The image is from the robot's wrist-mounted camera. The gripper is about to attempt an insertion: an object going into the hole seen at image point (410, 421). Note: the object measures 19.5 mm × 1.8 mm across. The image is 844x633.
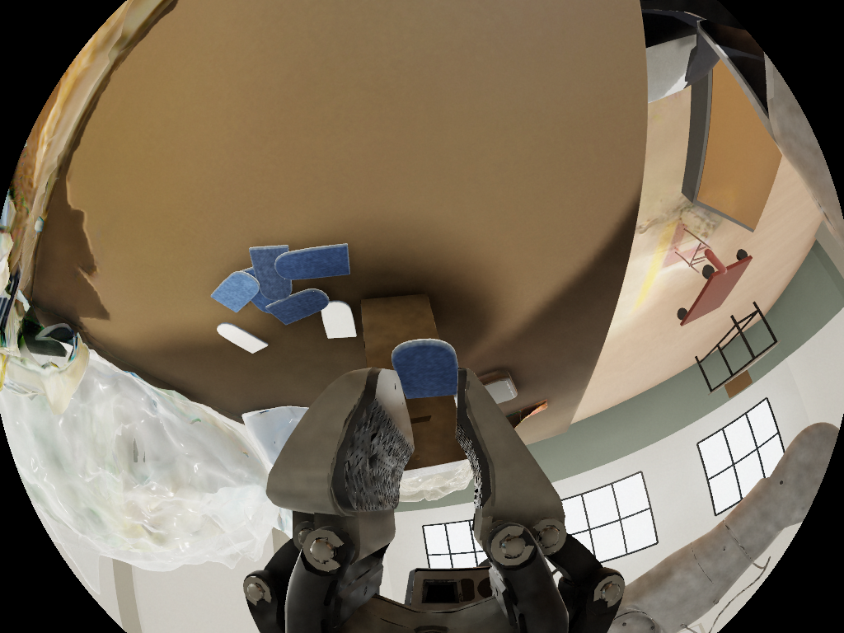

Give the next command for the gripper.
Tilt the object's tail end 12° right and 3° to the far side, pivoting on its leading end. Twist it 9° counterclockwise, as seen from its tail end. Shift the object 6.0 mm left and 3.2 mm to the near side. Then slide it straight in.
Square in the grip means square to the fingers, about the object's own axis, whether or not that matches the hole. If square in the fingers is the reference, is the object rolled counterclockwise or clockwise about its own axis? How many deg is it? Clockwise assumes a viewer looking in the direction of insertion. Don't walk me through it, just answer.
2° counterclockwise
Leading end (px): (433, 394)
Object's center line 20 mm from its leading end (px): (427, 370)
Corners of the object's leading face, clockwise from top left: (406, 394), (460, 389), (460, 394), (406, 399)
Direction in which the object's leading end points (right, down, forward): [0.13, 0.59, 0.80]
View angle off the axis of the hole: 17°
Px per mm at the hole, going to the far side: 2.1
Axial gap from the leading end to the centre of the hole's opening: 29.7 mm
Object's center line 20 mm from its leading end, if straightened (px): (441, 370)
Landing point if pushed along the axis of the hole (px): (424, 418)
